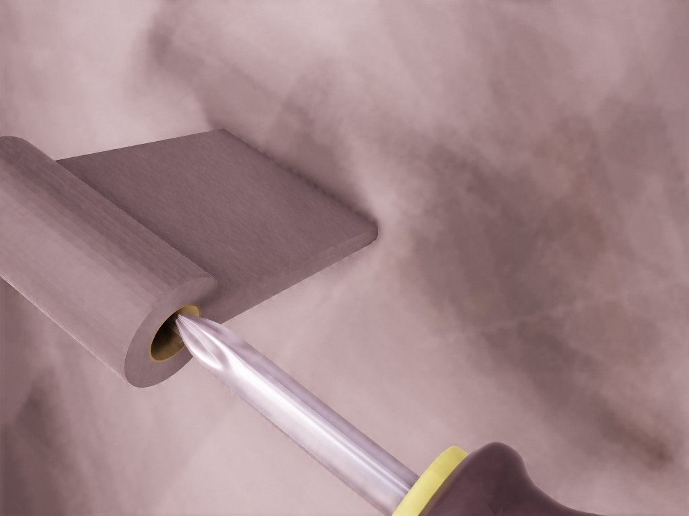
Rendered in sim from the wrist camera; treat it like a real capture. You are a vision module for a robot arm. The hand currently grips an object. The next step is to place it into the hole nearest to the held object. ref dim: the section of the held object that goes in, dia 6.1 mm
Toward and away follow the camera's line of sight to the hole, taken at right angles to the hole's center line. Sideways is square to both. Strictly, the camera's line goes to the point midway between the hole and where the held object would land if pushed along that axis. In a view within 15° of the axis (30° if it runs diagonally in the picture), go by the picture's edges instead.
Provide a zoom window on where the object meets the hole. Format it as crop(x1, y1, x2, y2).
crop(130, 240, 370, 480)
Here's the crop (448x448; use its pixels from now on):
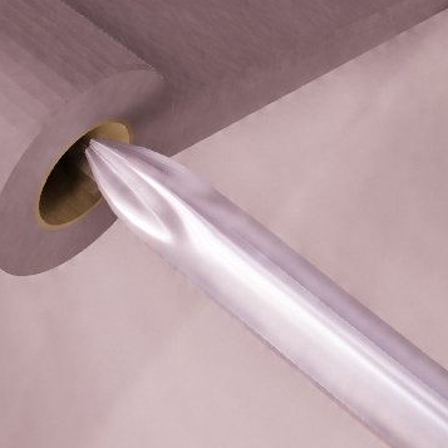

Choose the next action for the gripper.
Shift the object 1.9 mm toward the bottom of the picture and 2.3 mm away from the viewer. Then slide it straight in.

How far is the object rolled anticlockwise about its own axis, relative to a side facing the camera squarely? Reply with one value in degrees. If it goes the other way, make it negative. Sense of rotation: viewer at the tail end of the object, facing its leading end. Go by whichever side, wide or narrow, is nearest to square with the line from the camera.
+27
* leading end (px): [92, 145]
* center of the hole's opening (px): [85, 174]
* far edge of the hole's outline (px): [107, 190]
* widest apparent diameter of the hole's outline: 125 px
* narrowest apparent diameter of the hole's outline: 57 px
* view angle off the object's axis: 62 degrees
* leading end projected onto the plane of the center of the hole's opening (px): [91, 143]
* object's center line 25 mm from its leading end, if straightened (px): [361, 353]
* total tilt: 1 degree
